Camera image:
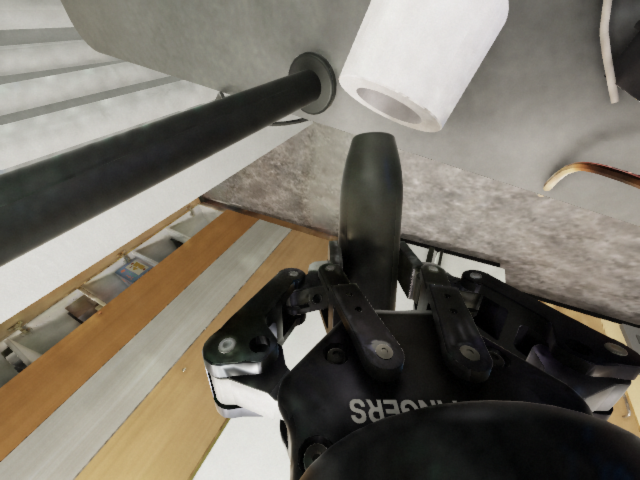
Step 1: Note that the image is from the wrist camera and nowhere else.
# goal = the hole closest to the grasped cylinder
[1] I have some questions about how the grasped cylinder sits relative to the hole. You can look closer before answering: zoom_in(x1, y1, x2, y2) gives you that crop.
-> zoom_in(250, 0, 590, 340)
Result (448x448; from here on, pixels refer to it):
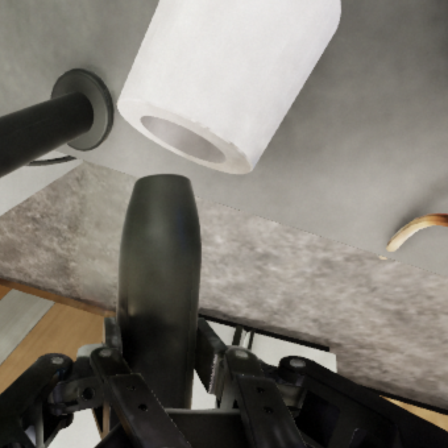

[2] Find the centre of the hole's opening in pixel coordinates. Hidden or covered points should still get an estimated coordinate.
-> (182, 140)

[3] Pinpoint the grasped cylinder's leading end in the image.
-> (162, 179)

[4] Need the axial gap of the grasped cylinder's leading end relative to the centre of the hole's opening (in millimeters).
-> 17 mm

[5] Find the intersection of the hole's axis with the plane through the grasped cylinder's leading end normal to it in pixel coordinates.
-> (162, 179)

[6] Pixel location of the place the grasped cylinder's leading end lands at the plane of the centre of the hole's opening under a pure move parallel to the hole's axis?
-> (182, 140)

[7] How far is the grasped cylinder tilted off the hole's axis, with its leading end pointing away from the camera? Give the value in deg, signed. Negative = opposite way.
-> 9

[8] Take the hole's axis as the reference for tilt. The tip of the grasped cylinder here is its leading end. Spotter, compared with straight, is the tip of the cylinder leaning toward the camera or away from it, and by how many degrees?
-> Away from the camera, 9°

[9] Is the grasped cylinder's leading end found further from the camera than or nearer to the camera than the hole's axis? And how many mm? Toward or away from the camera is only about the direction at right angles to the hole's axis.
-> Can't tell exactly from this view: somewhere between 9 mm nearer and 2 mm further. A closer look or another angle would help.

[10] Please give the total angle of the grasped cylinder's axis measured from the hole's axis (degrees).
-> 27°
